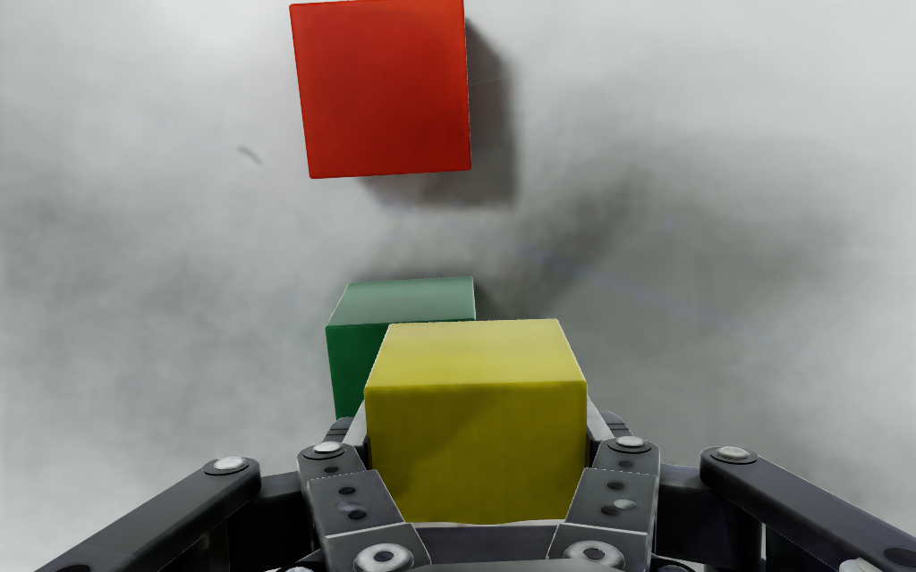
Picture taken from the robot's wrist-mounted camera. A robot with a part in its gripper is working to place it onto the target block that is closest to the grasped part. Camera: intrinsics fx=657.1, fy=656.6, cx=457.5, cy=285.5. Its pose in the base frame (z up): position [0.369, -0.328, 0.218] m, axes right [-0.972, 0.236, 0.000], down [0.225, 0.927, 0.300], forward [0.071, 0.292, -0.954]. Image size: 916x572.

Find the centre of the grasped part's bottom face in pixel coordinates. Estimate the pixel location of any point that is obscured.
[475, 398]

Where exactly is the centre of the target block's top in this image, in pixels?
[405, 391]

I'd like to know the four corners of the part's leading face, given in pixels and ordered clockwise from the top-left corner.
[388, 322], [558, 317], [558, 471], [398, 475]

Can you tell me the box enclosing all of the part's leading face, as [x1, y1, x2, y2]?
[388, 317, 558, 475]

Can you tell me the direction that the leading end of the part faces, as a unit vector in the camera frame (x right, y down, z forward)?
[0.01, -0.24, 0.97]

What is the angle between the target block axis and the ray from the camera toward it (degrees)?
27.0

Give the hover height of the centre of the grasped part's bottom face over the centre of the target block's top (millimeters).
21.1

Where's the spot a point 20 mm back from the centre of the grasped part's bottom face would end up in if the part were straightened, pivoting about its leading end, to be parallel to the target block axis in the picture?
[477, 433]

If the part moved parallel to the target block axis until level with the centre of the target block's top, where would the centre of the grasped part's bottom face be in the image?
[474, 369]

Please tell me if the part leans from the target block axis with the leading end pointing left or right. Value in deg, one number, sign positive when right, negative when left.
+1.1

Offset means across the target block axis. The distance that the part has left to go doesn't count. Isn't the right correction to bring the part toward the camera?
No

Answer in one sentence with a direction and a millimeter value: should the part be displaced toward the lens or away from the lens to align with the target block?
It should be displaced 9.7 mm away from the lens.

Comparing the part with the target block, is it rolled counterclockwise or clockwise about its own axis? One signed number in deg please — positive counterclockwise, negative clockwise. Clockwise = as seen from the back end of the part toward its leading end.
-1.1

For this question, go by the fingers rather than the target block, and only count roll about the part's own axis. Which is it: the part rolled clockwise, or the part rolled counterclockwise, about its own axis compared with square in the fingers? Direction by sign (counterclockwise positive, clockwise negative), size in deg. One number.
+0.4

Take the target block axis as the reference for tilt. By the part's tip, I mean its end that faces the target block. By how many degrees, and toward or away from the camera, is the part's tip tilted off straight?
3.7 degrees, away from the camera.

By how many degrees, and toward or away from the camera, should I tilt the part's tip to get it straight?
3.7 degrees, toward the camera.

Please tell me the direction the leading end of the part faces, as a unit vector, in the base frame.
[0.00, 0.07, -1.00]

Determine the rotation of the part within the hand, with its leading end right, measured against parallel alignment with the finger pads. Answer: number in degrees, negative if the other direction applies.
+0.2

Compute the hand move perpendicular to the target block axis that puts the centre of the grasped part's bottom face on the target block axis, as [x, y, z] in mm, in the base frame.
[24.0, 2.7, 0.0]

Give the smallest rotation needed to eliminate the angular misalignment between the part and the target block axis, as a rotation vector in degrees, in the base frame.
[-4, 0, 0]
